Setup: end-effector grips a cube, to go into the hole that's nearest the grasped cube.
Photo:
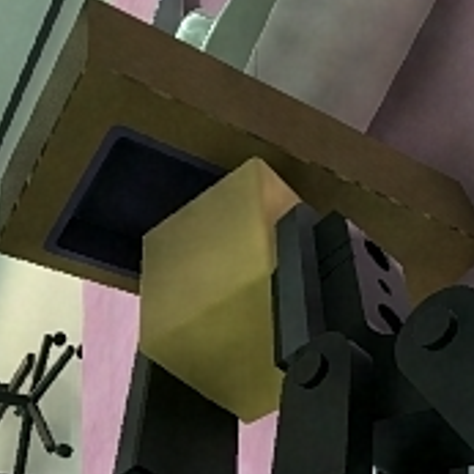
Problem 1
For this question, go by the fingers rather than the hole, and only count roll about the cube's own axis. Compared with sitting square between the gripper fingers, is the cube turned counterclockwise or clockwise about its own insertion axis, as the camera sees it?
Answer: Clockwise
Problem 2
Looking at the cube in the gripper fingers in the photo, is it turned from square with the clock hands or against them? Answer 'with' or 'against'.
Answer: with
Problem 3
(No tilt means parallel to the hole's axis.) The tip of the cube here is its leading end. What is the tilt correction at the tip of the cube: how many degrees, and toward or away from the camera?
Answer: 4.0° toward the camera
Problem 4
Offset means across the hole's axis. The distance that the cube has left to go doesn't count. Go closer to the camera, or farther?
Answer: Closer.
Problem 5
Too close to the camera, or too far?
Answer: Too far.
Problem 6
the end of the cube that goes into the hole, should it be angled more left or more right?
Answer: left
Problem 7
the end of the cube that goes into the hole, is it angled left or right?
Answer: right
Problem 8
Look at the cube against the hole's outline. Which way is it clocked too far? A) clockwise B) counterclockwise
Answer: A
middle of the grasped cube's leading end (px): (246, 240)
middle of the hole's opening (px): (157, 220)
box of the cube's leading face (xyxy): [140, 150, 348, 314]
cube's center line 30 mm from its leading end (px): (254, 344)
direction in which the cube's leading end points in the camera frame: [-0.05, -0.69, 0.72]
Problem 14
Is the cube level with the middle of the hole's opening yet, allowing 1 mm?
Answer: no
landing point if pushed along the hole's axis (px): (242, 221)
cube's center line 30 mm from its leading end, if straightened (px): (269, 349)
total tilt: 6.5°
